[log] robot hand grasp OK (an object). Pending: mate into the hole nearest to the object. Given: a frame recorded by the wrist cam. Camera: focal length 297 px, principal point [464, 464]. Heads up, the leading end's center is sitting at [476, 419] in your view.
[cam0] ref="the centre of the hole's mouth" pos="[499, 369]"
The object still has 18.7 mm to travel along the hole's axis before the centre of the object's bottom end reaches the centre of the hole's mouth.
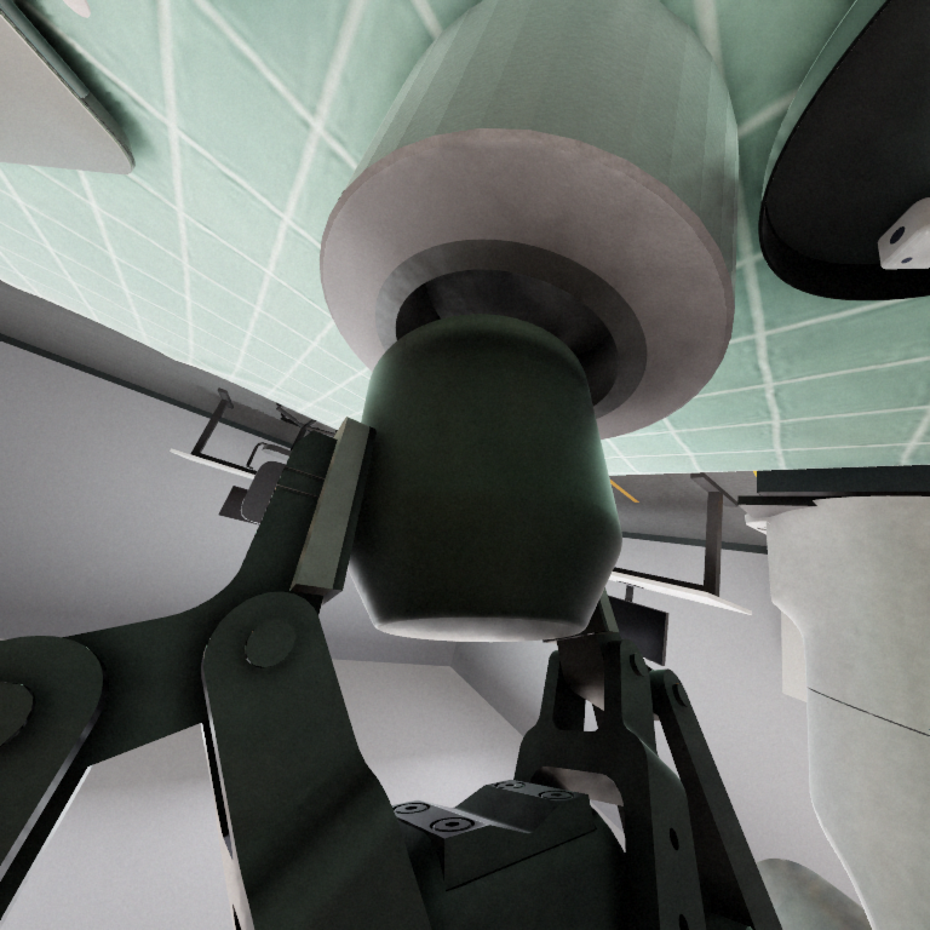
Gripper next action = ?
Tilt the object's tail end 12° to the left and 20° further from the camera, pivoting on its leading end. Shift the object 2.9 mm to the right and 5.1 mm nearer to the camera. Then push it straight in.
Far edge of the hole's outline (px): [485, 415]
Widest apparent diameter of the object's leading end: 221 px
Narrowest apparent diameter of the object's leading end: 163 px
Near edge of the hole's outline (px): [528, 276]
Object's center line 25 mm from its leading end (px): [476, 477]
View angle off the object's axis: 46°
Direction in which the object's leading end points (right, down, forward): [0.02, -0.82, 0.58]
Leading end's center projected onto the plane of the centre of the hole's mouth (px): [489, 375]
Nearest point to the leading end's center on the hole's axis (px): [486, 415]
